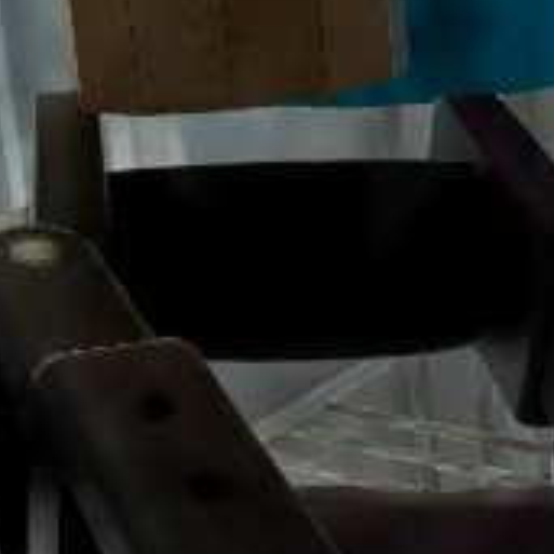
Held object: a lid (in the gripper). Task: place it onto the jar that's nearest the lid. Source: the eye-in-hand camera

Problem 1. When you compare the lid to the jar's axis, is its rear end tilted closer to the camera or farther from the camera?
Closer
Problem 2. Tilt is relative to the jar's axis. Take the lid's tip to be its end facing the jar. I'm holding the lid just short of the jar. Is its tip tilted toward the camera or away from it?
Away from the camera.
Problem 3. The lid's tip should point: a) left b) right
a
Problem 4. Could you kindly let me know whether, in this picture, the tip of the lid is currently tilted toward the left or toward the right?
The tip is tilted toward the right.
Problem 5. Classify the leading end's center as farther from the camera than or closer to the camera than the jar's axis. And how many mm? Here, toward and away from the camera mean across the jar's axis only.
Unclear from this view: probably between 10.0 mm closer and 1.0 mm farther. A closer look or another angle would help.
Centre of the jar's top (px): (240, 85)
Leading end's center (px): (275, 170)
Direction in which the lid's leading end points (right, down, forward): [-0.03, -0.99, 0.11]
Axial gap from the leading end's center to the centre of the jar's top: 10.1 mm
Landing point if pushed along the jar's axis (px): (266, 83)
